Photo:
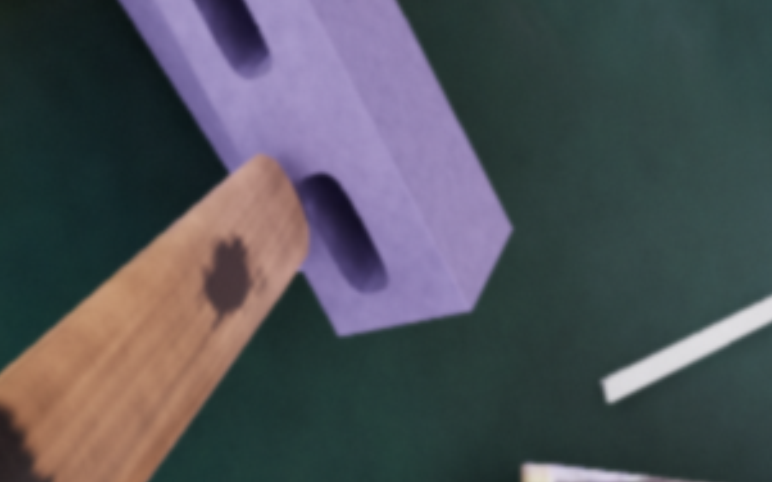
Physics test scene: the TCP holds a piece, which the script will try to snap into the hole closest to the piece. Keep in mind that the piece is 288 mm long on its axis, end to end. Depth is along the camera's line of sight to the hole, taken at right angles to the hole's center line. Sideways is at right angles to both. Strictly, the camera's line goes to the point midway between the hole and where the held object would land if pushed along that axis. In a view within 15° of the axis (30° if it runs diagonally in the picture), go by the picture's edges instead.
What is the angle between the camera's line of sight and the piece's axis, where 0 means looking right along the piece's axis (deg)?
30°
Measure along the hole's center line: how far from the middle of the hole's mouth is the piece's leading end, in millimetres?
1 mm
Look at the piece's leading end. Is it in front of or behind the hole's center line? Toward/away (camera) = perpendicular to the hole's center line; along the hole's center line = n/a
In front
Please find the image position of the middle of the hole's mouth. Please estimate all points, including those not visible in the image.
[344, 234]
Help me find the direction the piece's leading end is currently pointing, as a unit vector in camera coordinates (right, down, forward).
[0.47, -0.30, 0.83]
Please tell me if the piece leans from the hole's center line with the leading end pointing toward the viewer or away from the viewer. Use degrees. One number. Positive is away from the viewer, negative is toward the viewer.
9
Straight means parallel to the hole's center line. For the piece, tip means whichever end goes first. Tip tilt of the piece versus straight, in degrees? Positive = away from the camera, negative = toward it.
+9°
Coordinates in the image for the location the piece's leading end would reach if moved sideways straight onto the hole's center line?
[342, 235]
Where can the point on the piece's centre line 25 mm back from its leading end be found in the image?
[245, 244]
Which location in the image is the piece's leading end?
[291, 193]
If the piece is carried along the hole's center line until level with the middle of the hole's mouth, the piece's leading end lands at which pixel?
[292, 192]
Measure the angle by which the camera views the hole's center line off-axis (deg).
38°
